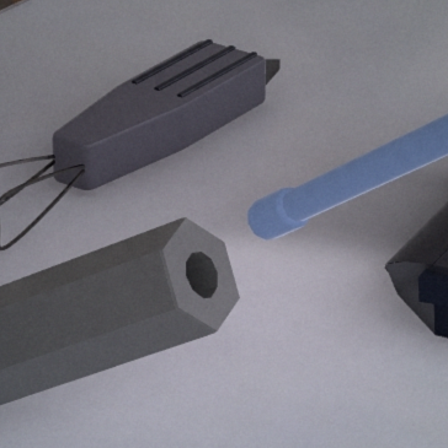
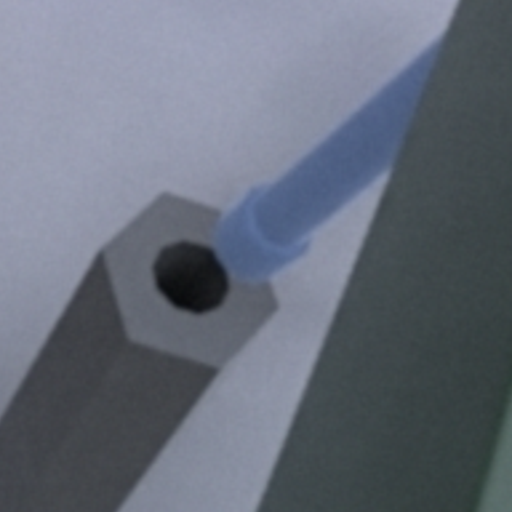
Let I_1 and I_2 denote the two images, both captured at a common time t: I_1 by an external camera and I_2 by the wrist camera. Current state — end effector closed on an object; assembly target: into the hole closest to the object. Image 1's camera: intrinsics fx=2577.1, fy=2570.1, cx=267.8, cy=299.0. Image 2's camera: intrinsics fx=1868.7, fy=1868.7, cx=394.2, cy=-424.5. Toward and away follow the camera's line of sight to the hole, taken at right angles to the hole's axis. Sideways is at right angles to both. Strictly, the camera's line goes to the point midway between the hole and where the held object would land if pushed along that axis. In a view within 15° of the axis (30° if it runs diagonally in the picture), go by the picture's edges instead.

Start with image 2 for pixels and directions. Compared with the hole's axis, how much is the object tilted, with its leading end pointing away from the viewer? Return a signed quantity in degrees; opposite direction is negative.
6

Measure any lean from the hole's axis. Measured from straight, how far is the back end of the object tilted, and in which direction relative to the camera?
6°, toward the camera

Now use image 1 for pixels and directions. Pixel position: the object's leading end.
(262, 221)

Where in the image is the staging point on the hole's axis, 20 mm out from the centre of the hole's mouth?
(299, 239)

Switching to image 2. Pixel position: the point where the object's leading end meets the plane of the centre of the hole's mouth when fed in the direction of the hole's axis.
(190, 329)

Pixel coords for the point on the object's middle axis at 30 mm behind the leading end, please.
(387, 128)

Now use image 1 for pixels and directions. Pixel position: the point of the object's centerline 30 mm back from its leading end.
(395, 152)

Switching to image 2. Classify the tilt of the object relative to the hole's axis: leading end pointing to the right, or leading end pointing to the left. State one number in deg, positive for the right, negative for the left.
-7

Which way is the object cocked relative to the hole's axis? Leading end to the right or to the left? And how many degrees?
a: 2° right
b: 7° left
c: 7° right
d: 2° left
b

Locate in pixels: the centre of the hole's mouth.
(191, 277)

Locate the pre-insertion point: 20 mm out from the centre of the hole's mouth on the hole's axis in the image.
(257, 176)

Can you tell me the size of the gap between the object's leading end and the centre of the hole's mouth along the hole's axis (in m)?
0.0167 m

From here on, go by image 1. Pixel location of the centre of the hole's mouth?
(201, 274)

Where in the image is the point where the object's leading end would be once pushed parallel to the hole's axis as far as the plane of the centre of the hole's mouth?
(181, 251)

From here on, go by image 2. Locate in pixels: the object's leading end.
(246, 247)

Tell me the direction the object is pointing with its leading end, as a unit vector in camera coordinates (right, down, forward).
[-0.44, 0.57, 0.69]

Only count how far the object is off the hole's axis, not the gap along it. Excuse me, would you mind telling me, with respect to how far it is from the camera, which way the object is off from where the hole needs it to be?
Too near the camera

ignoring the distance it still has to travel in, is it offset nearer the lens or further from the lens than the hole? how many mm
nearer the lens, 4.6 mm
